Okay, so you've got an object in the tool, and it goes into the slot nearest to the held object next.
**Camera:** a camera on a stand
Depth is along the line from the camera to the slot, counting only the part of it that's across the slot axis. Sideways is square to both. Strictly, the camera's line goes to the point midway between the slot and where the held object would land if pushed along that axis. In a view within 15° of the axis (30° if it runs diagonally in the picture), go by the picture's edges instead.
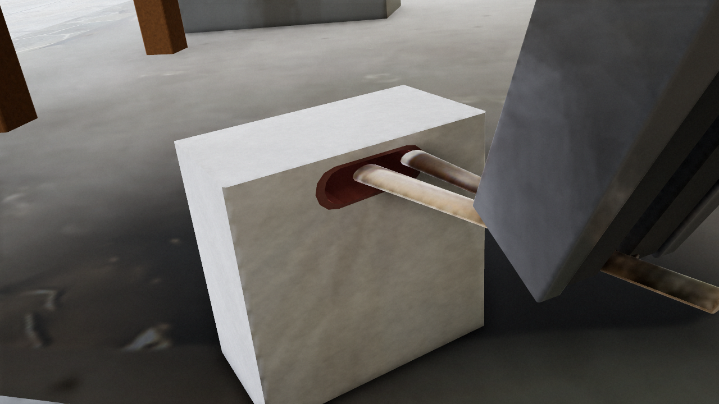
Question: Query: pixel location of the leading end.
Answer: (387, 164)
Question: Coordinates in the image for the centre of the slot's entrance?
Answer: (372, 176)
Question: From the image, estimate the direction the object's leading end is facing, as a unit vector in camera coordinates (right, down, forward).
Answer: [-0.56, -0.28, 0.78]
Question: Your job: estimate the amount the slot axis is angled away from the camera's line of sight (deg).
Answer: 37
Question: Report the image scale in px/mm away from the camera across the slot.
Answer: 3.1
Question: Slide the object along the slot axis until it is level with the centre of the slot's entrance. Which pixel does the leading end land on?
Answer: (383, 162)
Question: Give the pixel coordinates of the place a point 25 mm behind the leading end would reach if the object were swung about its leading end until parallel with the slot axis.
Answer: (448, 196)
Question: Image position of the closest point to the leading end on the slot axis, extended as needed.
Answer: (375, 178)
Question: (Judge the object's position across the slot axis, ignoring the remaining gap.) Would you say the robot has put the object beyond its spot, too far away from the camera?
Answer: Yes
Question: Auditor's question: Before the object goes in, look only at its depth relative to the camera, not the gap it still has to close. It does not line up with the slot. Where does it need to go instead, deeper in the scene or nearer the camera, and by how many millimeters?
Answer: Nearer the camera, 1.0 mm
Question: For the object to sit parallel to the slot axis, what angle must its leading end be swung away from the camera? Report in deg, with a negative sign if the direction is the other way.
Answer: 1
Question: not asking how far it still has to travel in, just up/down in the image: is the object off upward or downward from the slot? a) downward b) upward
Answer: b
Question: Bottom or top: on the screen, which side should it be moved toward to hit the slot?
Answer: bottom
